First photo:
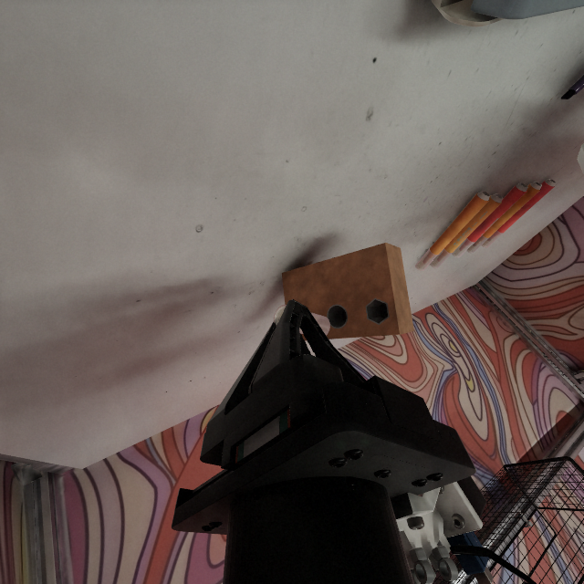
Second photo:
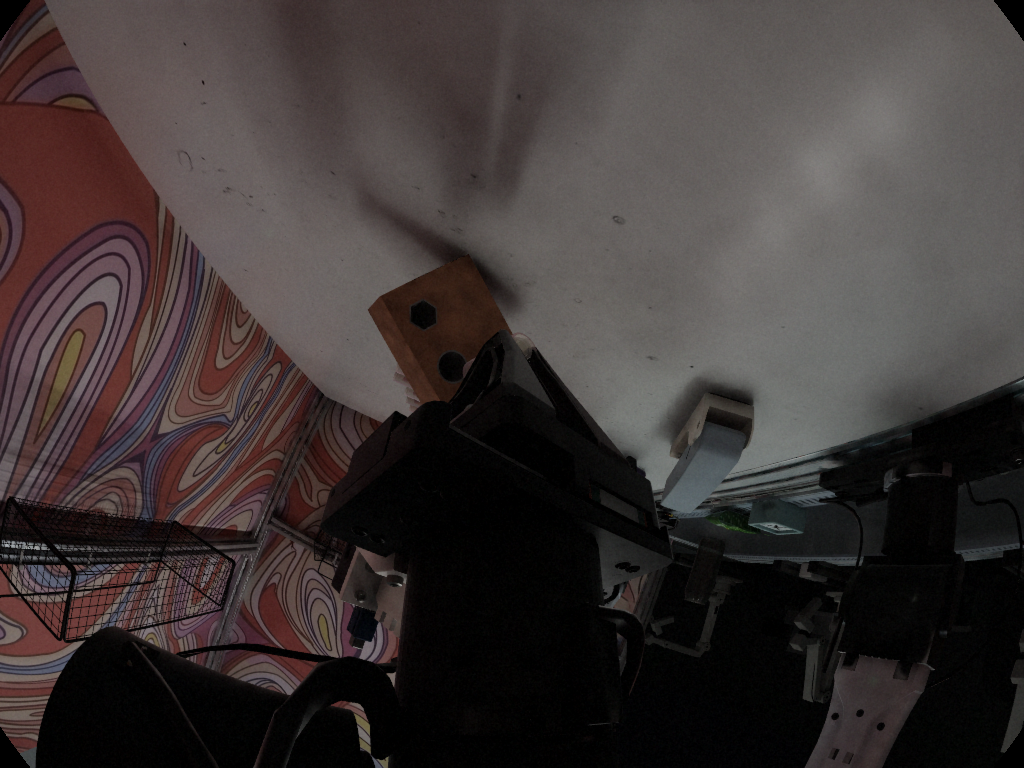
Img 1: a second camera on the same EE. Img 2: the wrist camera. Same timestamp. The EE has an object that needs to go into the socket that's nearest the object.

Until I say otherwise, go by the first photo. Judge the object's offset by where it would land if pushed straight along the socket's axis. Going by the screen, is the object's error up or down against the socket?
The error is down on the screen.
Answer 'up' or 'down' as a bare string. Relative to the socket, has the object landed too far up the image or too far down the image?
down
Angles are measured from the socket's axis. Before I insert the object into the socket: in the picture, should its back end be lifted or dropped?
Dropped
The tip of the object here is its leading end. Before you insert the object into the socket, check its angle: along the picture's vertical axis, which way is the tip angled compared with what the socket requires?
Down
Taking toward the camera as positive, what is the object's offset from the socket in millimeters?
6.4 mm
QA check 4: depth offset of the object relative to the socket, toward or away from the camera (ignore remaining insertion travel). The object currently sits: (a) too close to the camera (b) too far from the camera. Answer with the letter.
a
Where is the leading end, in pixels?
(321, 327)
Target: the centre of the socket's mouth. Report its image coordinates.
(336, 316)
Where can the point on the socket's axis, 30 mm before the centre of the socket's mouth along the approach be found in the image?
(314, 318)
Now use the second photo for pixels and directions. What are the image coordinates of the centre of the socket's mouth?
(452, 366)
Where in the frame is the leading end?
(475, 375)
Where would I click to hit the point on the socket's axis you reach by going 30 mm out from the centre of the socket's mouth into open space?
(477, 358)
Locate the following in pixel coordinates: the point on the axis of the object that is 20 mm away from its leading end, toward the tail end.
(500, 361)
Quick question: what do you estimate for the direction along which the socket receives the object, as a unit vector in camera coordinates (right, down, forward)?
[-0.54, 0.10, 0.84]
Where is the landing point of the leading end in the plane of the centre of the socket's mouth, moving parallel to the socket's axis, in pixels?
(449, 382)
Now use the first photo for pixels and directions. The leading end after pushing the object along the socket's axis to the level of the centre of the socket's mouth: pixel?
(345, 324)
